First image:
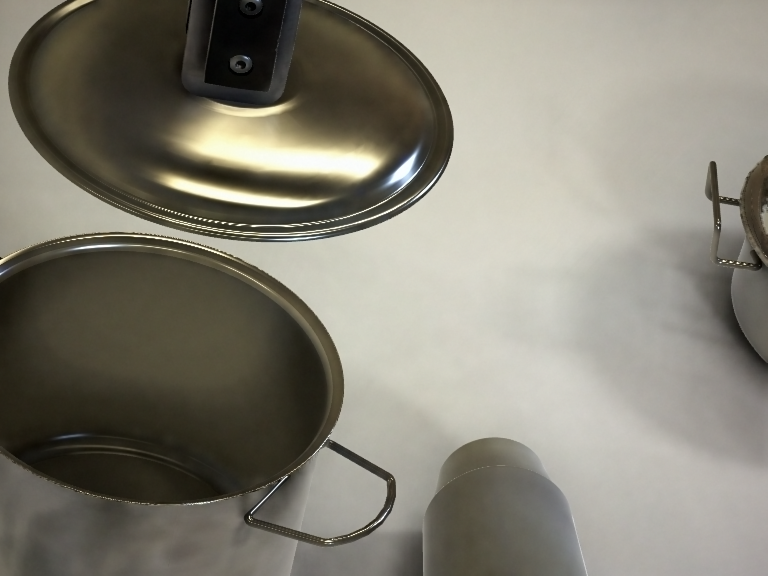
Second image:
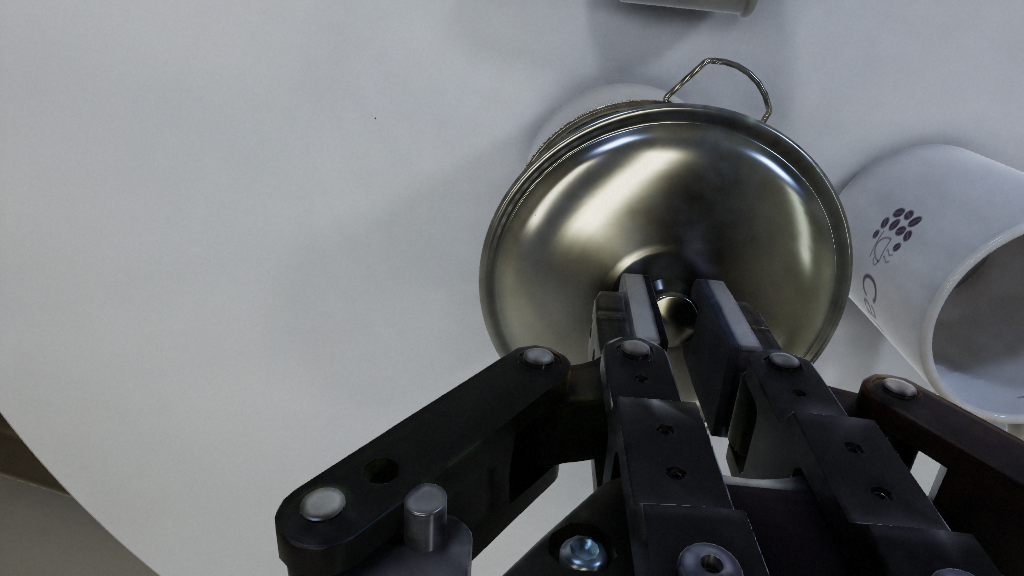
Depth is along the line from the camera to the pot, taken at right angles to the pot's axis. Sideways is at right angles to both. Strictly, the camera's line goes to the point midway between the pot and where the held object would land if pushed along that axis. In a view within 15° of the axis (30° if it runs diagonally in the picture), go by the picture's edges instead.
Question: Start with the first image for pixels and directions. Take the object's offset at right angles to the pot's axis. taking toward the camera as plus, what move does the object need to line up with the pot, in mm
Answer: +3.2 mm

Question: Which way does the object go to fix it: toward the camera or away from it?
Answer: Toward the camera, 3.2 mm.

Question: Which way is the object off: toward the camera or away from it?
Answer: Away from the camera, 3.2 mm.

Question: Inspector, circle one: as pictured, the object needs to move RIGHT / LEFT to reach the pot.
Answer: Left
